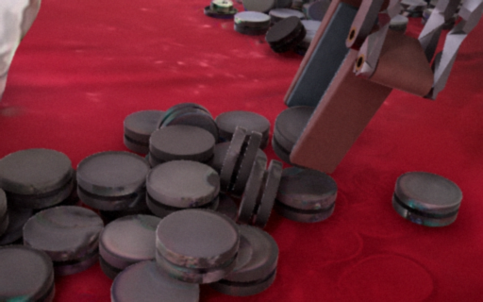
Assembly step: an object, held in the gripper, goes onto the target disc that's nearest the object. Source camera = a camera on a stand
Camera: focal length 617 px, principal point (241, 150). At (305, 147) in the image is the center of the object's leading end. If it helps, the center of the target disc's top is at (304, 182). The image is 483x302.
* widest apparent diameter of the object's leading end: 69 px
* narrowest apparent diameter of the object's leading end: 43 px
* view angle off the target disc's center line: 59°
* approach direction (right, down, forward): [-0.08, 0.88, 0.47]
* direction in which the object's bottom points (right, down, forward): [-0.09, 0.75, 0.65]
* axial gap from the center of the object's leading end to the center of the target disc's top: 20.6 mm
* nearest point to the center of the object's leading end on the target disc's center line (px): (310, 146)
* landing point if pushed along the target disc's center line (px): (300, 183)

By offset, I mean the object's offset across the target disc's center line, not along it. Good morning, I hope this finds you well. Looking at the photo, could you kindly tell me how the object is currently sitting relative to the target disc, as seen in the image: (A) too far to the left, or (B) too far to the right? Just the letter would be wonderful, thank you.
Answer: A

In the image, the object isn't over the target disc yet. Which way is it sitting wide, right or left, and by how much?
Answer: Left, 2.1 mm

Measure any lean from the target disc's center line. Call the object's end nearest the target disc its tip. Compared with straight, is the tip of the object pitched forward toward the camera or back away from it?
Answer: The tip is pitched back away from the camera.

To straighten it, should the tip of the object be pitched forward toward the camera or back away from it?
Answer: The tip should be pitched forward toward the camera.

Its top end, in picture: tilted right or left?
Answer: right

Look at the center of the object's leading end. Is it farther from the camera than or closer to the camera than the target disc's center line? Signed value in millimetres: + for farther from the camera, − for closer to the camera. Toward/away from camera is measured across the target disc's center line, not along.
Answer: -1.1
